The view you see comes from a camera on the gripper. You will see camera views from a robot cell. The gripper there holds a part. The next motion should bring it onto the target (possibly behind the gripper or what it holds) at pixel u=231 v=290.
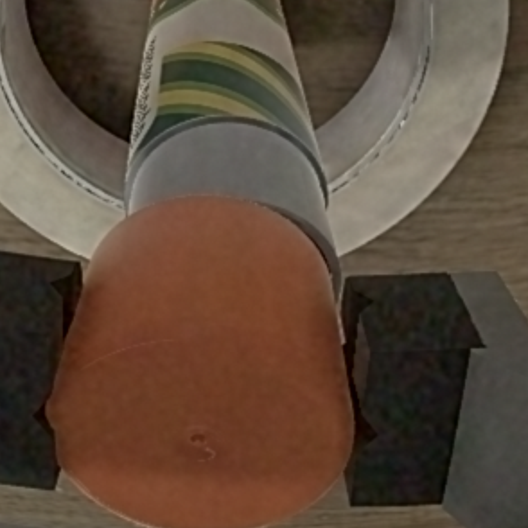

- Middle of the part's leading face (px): (208, 299)
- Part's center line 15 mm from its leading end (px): (202, 382)
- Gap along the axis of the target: 2.5 mm
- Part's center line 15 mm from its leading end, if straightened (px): (210, 393)
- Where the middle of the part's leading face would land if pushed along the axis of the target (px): (207, 286)
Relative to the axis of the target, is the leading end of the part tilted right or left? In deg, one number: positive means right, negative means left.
+3
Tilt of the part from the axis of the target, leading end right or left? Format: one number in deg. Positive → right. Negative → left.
+3
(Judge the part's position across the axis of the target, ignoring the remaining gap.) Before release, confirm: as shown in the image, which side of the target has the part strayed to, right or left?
Left
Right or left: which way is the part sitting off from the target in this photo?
left
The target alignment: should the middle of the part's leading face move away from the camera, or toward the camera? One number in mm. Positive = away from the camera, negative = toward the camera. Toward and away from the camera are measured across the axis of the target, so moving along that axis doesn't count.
+0.8
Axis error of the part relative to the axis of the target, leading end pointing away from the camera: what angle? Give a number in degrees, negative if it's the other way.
+6
